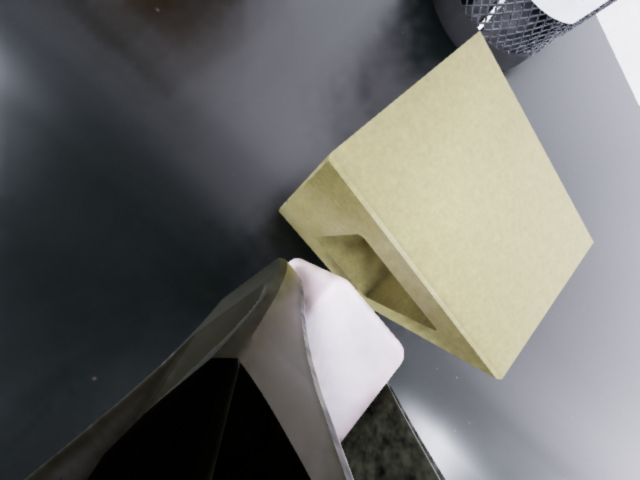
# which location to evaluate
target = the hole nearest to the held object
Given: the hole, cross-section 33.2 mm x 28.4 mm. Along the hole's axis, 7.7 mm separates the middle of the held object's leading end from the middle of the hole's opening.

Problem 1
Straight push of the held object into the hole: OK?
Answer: No. Turn the held object 6° anticlockwise, as seen from its tail end. Then push it straight in.
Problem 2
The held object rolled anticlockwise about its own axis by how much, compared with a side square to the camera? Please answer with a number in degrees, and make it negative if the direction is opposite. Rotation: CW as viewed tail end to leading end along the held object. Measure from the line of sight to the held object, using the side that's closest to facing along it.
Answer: -32
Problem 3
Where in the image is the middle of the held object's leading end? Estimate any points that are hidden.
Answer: (344, 295)
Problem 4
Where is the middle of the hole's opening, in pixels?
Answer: (363, 274)
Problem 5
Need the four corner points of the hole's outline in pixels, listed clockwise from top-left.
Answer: (314, 236), (360, 234), (439, 332), (365, 296)
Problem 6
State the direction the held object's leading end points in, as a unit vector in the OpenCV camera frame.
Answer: [0.70, -0.67, 0.24]
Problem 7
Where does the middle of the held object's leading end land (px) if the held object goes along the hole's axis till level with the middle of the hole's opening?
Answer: (363, 275)
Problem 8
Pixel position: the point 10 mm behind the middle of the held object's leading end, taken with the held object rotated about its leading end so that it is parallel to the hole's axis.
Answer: (317, 322)
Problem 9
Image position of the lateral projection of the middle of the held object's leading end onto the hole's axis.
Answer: (344, 294)
